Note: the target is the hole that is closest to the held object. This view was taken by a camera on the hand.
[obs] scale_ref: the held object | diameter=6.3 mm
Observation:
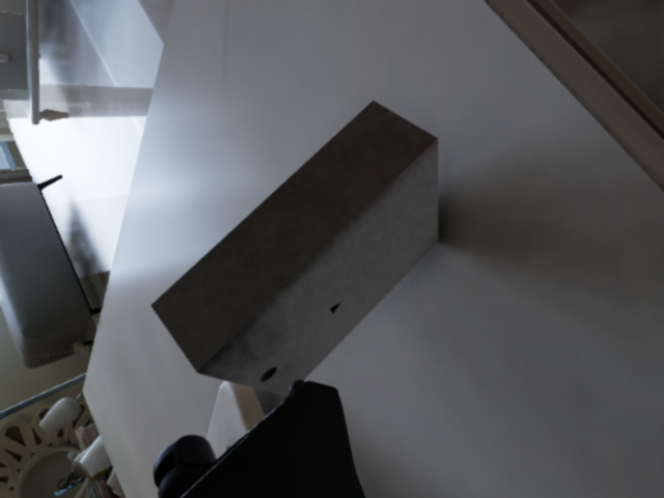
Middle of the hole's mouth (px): (268, 374)
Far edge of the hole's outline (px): (271, 377)

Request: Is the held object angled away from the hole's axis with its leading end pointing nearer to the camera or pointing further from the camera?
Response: Nearer

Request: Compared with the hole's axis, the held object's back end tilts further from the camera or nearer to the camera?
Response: Further
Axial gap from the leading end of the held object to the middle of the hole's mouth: 9.5 mm
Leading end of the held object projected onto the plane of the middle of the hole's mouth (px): (277, 363)
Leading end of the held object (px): (293, 383)
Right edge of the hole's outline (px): (276, 367)
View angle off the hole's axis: 69°
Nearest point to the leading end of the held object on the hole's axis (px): (285, 394)
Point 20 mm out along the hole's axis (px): (304, 419)

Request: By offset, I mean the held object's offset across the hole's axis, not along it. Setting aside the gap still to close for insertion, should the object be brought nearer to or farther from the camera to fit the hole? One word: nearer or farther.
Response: farther

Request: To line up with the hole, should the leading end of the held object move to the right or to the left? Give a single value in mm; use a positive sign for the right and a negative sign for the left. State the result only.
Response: -4.5

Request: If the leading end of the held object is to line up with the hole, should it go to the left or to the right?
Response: Left
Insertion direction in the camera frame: [-0.66, -0.59, 0.46]
